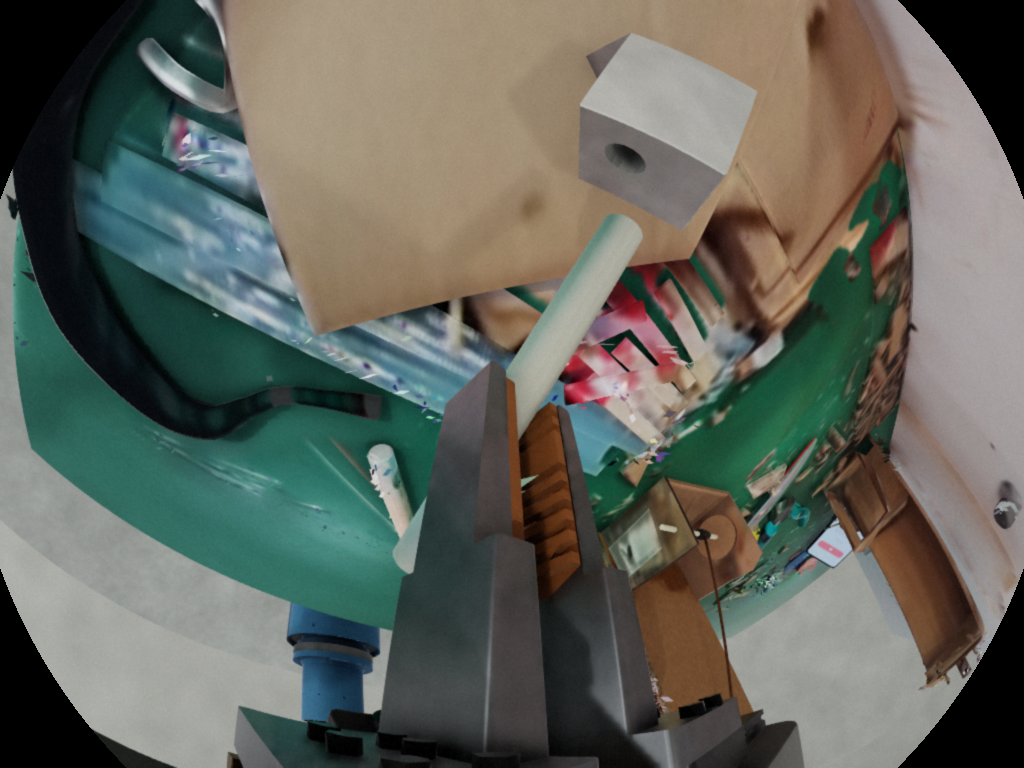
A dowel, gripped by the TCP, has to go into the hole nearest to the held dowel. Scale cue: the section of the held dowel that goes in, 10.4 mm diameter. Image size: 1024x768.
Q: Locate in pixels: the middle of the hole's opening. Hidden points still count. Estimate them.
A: [624, 158]
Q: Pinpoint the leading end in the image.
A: [625, 225]
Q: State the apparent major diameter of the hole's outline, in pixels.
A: 46 px
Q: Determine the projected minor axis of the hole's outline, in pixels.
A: 23 px
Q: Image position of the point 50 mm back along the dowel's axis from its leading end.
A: [516, 399]
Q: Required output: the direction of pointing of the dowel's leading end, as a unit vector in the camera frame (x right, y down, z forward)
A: [0.54, -0.84, 0.03]
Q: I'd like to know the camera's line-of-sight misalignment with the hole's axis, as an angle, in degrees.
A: 57°
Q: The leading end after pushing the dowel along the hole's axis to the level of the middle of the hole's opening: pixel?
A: [648, 181]
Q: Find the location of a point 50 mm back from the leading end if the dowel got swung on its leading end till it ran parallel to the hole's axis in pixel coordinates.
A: [528, 404]
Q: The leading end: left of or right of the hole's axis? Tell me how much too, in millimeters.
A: right, 8 mm
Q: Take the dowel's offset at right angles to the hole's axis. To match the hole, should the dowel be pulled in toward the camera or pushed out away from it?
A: Pulled in
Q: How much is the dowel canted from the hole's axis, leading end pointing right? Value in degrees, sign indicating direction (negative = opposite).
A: 4
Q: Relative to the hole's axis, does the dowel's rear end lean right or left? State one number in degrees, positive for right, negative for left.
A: -4
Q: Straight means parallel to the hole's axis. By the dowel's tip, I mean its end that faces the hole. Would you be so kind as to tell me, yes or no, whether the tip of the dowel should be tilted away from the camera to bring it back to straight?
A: No
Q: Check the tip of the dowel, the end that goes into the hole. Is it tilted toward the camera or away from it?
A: Away from it
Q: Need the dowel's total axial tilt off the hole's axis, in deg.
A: 8°
